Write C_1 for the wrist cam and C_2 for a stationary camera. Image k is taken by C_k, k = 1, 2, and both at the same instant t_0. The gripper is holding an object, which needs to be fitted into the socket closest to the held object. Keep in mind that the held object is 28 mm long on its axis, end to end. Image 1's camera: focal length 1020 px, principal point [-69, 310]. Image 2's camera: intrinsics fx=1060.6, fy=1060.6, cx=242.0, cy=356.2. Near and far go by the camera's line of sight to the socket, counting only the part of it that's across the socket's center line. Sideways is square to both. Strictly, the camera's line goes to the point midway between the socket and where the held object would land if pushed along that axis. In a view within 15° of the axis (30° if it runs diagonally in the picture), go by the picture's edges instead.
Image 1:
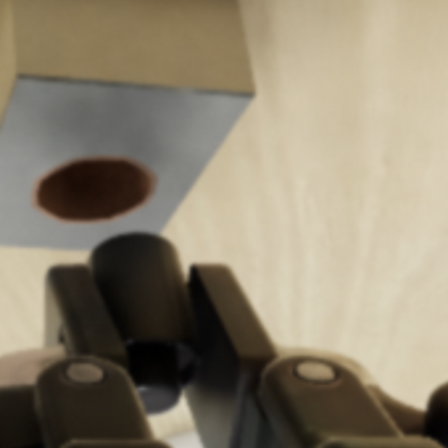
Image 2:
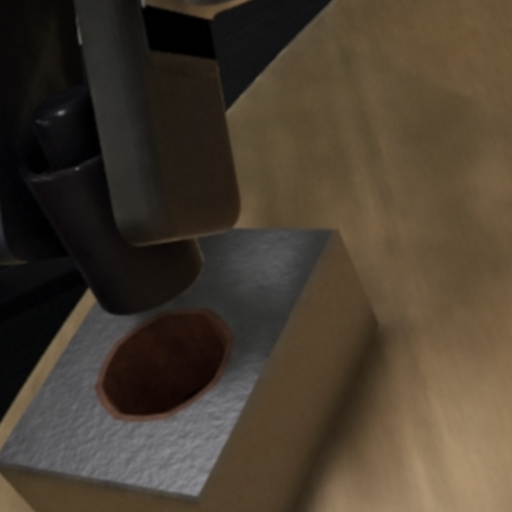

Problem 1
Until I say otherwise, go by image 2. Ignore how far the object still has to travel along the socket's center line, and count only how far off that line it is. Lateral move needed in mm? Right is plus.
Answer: -4.8 mm

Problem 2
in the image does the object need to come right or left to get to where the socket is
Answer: left

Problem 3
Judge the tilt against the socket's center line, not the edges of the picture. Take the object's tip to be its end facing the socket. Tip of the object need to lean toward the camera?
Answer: No

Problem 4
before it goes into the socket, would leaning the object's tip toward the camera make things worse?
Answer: yes

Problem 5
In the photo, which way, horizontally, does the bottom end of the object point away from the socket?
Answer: Left

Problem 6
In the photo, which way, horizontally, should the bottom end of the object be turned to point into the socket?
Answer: Right

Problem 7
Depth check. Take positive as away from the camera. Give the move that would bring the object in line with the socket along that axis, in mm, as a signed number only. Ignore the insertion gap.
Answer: +2.3
